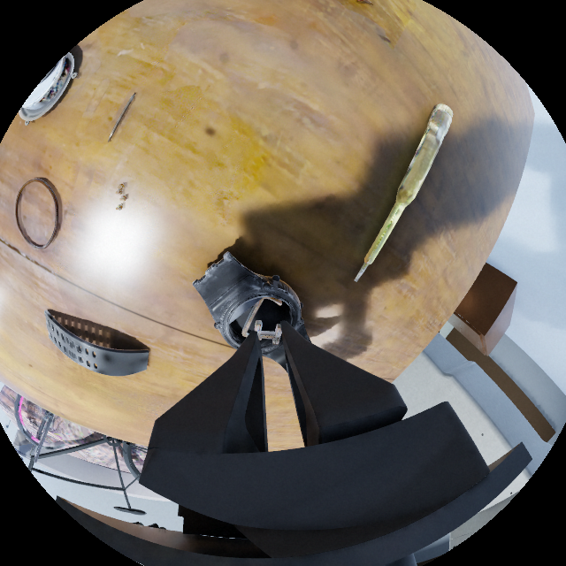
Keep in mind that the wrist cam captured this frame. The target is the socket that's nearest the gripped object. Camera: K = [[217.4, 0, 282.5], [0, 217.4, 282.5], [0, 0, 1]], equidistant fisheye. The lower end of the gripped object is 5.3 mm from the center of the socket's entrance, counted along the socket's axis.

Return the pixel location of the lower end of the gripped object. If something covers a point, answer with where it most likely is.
(267, 330)
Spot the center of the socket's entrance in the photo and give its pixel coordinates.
(262, 325)
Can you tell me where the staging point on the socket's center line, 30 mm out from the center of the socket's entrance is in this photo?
(276, 367)
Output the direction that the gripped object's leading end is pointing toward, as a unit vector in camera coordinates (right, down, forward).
[-0.12, -0.50, 0.86]
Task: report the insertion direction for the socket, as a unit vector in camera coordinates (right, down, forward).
[-0.28, -0.48, 0.83]
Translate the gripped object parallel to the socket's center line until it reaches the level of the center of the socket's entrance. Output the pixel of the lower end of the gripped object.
(265, 324)
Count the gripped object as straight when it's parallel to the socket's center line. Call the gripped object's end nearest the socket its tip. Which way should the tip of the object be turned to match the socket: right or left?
Left
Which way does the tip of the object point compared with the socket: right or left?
Right
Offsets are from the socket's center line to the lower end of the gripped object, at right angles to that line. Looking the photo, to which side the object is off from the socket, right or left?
Right
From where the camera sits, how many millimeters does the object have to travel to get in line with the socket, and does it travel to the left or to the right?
1.7 mm, to the left
